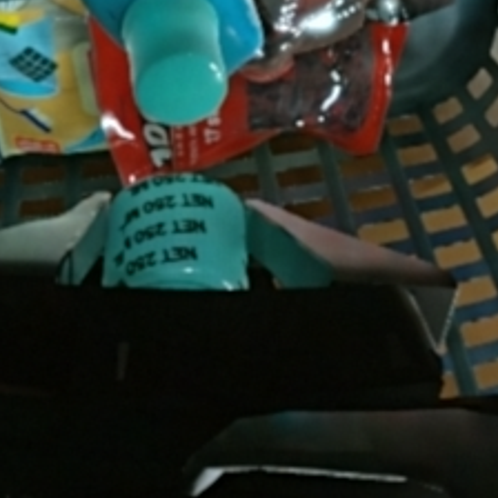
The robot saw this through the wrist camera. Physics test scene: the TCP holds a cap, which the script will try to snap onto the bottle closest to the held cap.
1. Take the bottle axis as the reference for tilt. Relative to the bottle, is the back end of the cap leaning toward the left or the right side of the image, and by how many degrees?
Toward the left side, 5 degrees
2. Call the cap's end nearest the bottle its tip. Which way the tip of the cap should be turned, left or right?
It should be turned to the left.
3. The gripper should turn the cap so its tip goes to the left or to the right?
So the tip goes to the left.
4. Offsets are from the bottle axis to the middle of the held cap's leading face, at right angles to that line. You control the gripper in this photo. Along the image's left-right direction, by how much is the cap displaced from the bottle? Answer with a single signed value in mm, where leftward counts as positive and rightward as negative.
+5.4 mm
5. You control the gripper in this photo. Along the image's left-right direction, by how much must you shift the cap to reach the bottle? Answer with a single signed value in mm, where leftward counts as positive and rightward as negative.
-5.4 mm
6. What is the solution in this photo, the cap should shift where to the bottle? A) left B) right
B
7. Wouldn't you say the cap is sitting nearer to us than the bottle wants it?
No
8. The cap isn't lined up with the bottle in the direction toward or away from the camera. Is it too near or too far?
Too far
